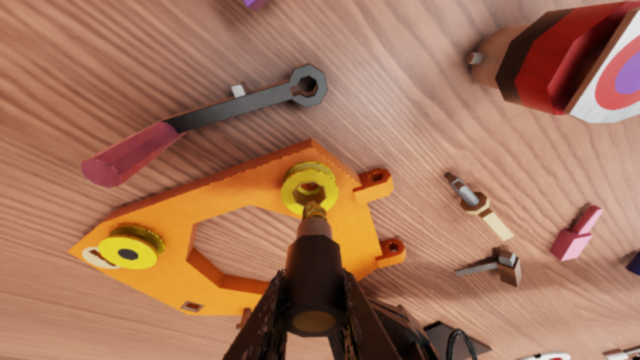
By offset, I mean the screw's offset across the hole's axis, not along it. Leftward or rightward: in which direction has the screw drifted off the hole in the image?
Rightward

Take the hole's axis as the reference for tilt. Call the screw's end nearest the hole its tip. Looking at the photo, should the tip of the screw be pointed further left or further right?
It should be pointed further left.

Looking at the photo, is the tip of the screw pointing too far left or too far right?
It's pointing too far right.

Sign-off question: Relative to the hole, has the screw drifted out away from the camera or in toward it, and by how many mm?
In toward the camera, 2.2 mm

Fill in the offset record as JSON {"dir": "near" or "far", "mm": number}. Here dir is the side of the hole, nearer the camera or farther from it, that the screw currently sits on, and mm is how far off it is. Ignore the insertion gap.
{"dir": "near", "mm": 2.2}

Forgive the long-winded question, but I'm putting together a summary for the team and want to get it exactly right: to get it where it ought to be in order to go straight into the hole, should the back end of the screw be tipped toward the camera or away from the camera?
Away

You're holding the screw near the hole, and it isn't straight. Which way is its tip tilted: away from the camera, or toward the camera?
away
